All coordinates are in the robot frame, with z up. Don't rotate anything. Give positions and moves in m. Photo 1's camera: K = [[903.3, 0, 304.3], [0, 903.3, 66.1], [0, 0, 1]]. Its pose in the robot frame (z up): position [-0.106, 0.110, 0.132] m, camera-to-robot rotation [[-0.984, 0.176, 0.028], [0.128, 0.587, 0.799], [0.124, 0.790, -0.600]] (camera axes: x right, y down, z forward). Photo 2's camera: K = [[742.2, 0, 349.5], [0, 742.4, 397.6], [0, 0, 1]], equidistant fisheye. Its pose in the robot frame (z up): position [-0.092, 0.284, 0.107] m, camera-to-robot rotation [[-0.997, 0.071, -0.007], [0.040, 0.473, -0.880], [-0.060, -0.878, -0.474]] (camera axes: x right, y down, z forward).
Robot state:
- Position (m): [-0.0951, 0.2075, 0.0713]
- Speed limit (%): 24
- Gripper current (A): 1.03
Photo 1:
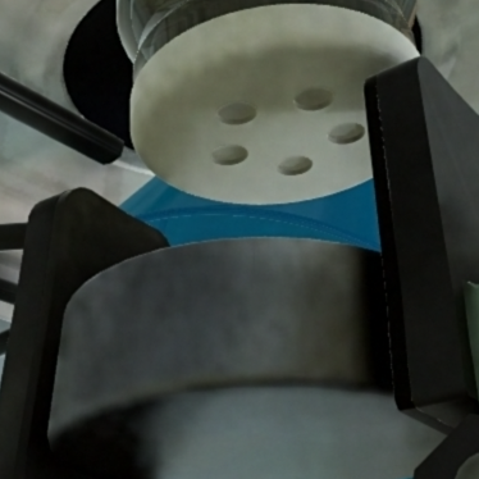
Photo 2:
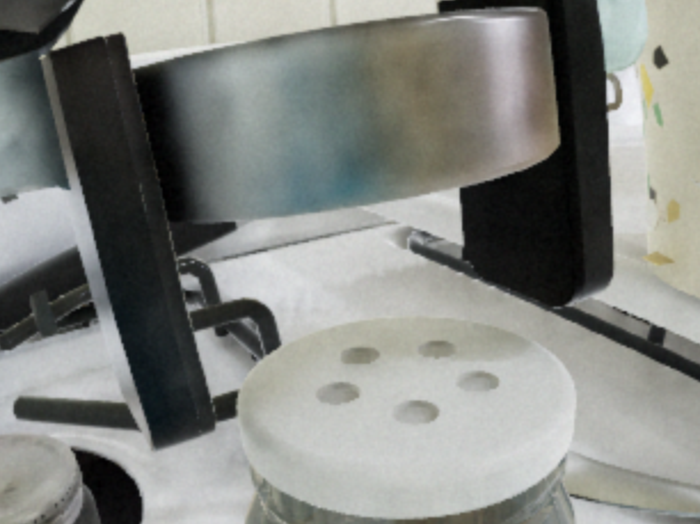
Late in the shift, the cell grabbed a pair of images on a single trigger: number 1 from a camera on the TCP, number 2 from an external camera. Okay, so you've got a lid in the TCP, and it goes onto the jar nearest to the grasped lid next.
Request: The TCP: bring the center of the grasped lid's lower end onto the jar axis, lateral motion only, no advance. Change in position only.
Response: [-0.0052, 0.0006, 0.0000]
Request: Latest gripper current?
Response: 1.03 A
